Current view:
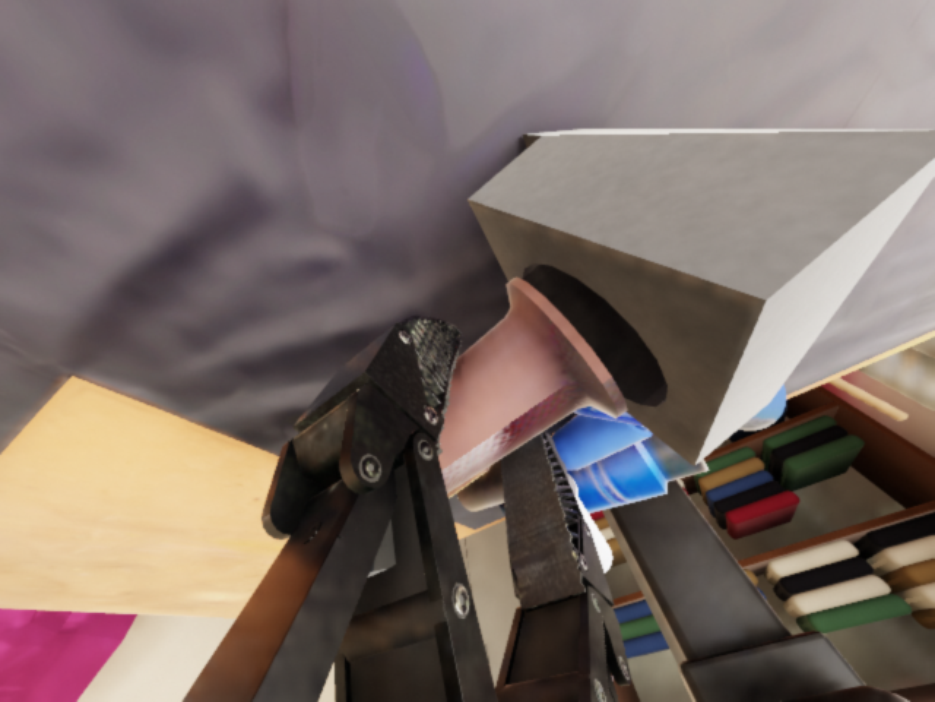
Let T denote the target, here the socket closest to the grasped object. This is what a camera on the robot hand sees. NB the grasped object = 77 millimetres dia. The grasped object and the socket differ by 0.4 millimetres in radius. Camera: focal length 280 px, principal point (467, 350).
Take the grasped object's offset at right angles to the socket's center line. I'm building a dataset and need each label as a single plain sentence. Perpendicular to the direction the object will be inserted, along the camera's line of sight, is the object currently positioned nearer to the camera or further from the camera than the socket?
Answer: It is positioned further from the camera.
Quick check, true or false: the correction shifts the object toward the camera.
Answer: True
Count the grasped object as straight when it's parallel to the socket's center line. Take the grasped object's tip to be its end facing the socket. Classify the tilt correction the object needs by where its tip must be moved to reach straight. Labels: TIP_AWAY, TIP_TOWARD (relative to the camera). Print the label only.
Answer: TIP_AWAY
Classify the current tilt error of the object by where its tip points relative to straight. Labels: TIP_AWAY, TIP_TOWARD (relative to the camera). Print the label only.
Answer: TIP_TOWARD
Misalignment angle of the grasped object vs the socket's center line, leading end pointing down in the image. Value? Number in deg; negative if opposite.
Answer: 3.6
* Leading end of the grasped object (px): (563, 343)
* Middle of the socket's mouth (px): (582, 336)
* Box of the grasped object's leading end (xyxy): [513, 278, 627, 412]
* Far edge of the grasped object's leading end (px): (556, 351)
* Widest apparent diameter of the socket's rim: 193 px
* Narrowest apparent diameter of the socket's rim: 65 px
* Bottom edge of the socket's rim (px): (651, 407)
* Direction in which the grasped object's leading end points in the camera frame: [0.78, -0.61, -0.12]
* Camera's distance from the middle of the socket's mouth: 13.4 cm
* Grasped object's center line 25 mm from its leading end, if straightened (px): (523, 378)
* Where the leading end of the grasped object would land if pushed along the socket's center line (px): (573, 335)
